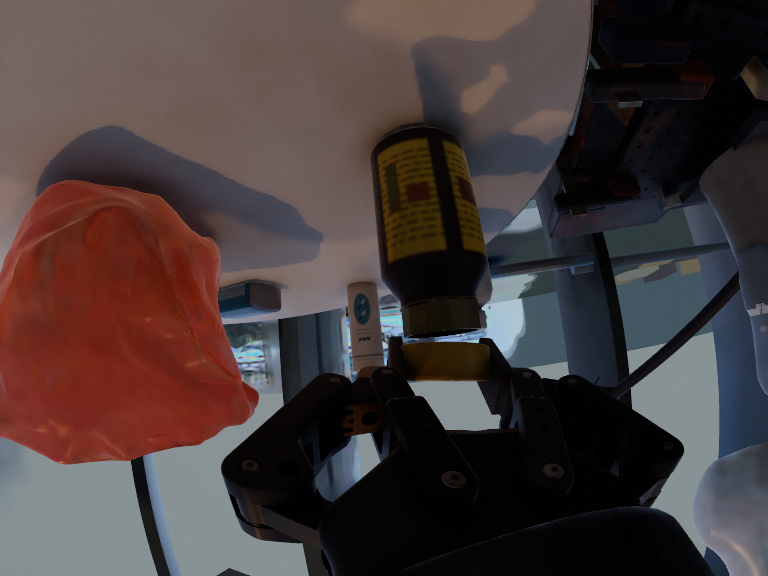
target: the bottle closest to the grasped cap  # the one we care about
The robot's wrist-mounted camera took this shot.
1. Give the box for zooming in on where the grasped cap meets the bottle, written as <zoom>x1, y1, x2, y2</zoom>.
<zoom>330, 260, 480, 410</zoom>
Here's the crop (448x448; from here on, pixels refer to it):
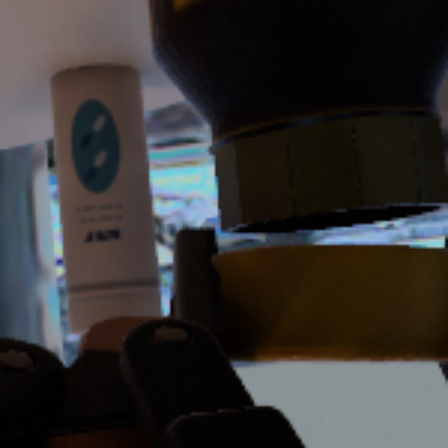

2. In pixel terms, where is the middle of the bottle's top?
[337, 221]

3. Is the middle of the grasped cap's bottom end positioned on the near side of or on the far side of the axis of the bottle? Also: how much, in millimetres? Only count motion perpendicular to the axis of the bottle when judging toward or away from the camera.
Hard to tell from this view: probably between 21.0 mm to the near side and 4.0 mm to the far side. A closer look or another angle would help.

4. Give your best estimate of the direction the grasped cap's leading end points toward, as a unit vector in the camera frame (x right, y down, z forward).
[0.04, -0.96, 0.27]

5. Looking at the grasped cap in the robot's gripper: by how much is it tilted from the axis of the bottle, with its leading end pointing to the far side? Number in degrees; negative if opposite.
4

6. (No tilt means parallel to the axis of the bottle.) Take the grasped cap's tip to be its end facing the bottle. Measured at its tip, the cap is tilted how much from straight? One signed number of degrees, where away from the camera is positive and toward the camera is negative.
+4°

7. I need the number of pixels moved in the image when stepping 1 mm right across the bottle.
6.4

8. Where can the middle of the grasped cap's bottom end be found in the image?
[341, 257]

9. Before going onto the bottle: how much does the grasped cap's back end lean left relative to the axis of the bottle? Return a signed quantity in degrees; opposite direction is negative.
7

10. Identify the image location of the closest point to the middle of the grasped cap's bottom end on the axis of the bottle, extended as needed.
[341, 257]

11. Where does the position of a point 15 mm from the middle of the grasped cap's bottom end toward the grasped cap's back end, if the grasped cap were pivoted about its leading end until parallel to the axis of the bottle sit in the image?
[351, 353]

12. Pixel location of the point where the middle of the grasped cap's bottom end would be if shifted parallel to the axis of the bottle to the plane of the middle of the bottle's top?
[337, 221]

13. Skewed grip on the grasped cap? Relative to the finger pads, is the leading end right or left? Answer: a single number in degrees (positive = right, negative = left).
0

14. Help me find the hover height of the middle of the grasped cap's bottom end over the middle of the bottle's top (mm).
5.6 mm
